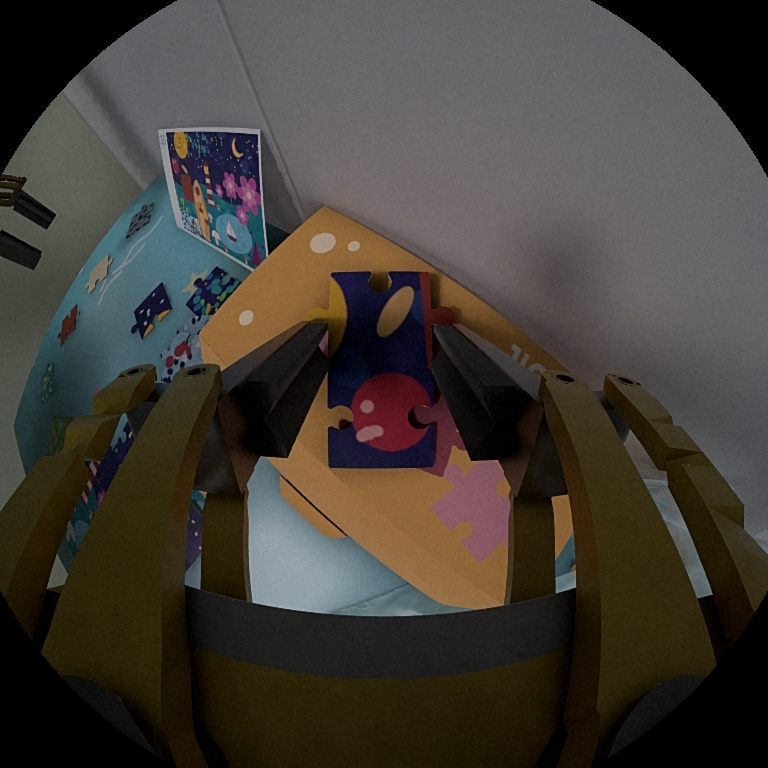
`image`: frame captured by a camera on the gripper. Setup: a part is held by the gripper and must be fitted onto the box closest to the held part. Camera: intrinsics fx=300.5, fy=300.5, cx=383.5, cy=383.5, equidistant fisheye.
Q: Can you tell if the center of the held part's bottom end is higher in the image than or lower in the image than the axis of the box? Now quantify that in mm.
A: 6.5 mm higher
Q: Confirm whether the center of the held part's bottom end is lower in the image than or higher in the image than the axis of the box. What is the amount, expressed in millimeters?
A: 6.5 mm higher
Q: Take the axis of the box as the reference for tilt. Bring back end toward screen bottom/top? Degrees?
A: Toward screen top, 8°
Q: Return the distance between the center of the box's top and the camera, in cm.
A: 13.7 cm
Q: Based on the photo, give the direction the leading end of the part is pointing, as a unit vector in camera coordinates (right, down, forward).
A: [-0.01, 0.07, 1.00]
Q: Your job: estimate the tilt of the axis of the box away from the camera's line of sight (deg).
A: 12
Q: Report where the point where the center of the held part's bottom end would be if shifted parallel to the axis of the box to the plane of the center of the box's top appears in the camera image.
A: (381, 371)
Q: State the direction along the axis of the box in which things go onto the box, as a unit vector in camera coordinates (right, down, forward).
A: [0.06, 0.21, 0.97]
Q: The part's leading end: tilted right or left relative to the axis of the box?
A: left
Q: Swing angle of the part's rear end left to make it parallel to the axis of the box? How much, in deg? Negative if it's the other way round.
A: 4
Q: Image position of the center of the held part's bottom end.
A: (380, 366)
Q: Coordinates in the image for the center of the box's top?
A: (414, 384)
